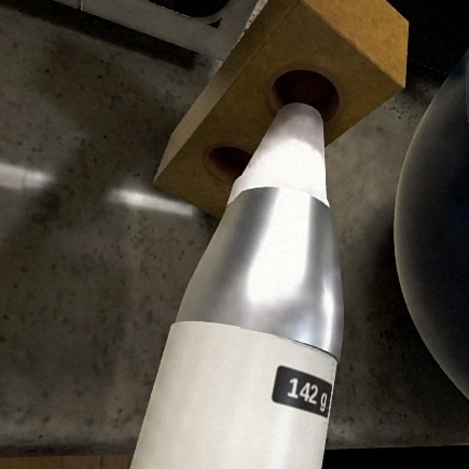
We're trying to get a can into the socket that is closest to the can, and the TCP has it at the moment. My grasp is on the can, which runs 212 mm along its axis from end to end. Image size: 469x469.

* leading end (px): (300, 115)
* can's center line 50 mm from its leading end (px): (275, 228)
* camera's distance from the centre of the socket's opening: 18.1 cm
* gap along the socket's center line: 6.3 mm
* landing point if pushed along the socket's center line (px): (303, 104)
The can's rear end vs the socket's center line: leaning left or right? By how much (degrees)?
left, 1 degree
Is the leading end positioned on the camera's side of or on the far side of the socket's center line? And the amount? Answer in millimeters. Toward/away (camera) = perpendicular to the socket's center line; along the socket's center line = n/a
far side, 1.9 mm
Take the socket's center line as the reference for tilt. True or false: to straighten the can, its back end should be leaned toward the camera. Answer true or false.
true
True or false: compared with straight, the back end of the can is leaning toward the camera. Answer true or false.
false
